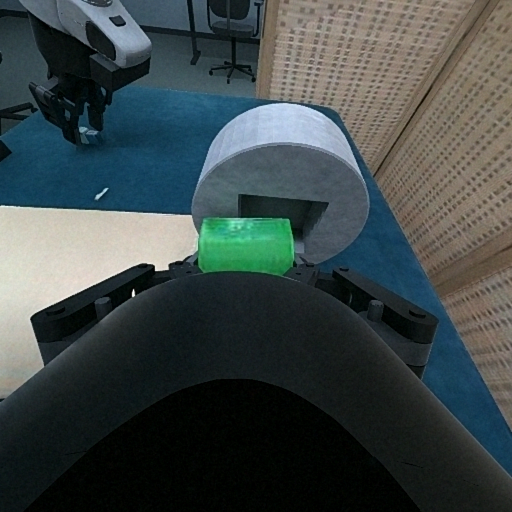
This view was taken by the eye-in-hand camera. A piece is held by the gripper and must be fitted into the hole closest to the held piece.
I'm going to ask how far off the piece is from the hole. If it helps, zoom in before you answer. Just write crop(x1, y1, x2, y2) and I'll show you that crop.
crop(160, 100, 440, 380)
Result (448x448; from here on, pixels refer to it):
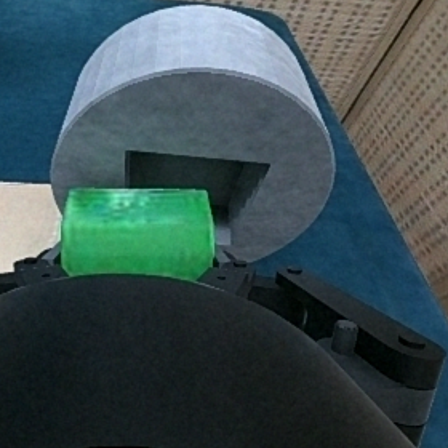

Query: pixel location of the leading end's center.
(138, 236)

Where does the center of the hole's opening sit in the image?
(187, 205)

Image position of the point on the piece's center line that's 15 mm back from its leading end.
(138, 257)

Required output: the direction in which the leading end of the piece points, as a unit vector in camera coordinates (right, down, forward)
[-0.02, -0.72, 0.70]

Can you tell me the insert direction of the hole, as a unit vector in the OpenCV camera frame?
[0.05, -0.82, 0.57]

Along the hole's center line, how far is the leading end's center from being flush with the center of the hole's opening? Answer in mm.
10.4 mm

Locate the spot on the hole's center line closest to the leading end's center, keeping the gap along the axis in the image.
(187, 221)

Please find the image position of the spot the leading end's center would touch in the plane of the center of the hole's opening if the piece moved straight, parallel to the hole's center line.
(140, 220)

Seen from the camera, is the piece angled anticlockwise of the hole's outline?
Yes

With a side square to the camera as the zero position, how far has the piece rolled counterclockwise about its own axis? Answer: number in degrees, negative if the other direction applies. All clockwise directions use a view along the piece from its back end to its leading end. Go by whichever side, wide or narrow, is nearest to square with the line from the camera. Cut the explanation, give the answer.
1

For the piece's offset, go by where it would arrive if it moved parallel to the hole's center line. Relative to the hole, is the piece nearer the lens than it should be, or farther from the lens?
Farther

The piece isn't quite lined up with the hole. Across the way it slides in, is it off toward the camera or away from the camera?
away

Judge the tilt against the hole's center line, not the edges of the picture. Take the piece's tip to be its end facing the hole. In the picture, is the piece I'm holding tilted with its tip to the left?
Yes

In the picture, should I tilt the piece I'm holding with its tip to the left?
No

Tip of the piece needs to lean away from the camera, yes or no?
No

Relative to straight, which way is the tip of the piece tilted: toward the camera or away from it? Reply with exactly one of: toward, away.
away
